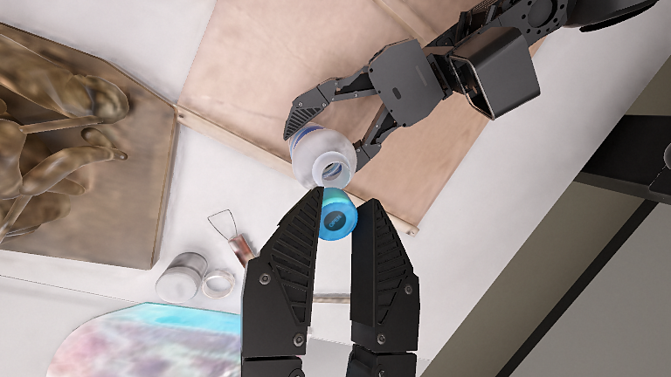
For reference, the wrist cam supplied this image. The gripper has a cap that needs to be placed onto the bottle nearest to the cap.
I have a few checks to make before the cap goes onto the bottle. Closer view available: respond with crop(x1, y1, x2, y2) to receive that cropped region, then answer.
crop(250, 160, 370, 280)
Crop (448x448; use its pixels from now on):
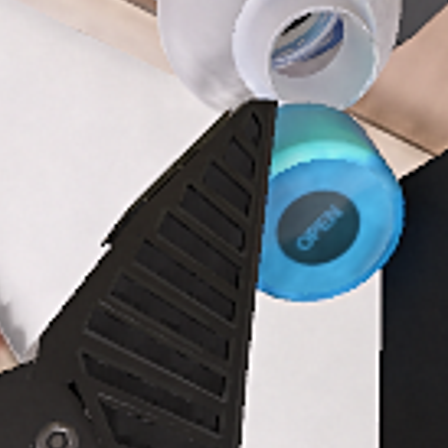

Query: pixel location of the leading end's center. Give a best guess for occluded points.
[295, 180]

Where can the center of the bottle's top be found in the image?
[321, 61]

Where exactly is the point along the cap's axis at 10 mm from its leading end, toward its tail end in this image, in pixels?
[308, 207]

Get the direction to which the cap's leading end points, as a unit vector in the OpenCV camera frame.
[-0.25, -0.38, 0.89]

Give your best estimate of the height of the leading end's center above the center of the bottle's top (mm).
30.2

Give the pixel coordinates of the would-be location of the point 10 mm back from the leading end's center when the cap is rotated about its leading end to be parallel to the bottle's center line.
[307, 204]

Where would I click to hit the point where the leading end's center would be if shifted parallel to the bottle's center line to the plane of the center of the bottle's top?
[268, 123]

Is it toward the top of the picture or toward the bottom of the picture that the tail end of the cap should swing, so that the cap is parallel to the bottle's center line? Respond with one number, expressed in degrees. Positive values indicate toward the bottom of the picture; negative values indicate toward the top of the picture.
-4

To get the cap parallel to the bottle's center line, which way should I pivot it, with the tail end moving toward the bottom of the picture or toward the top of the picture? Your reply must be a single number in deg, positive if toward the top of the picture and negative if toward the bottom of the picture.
4

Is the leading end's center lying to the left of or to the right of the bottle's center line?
left

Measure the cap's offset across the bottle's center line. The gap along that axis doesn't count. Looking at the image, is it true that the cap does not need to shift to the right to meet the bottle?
No

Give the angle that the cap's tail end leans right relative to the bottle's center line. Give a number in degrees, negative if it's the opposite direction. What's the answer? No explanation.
1

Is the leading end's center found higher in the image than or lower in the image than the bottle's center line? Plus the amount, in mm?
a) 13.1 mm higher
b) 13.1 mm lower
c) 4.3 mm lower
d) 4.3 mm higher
b
